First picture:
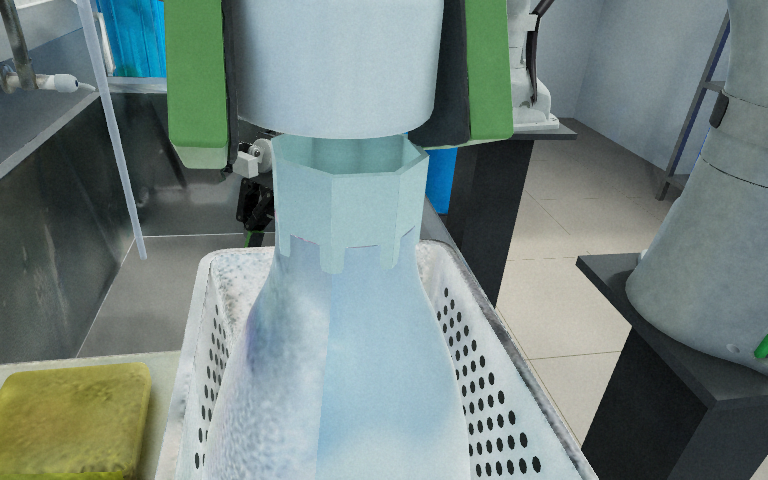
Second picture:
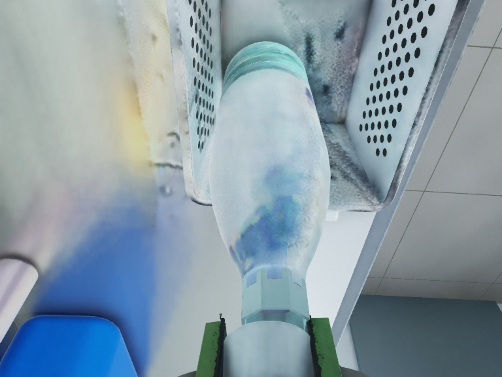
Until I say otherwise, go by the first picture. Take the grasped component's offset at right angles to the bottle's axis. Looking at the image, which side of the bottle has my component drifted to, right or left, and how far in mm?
Left, 3.1 mm
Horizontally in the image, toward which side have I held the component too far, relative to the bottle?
The left.
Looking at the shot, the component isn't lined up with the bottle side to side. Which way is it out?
Left
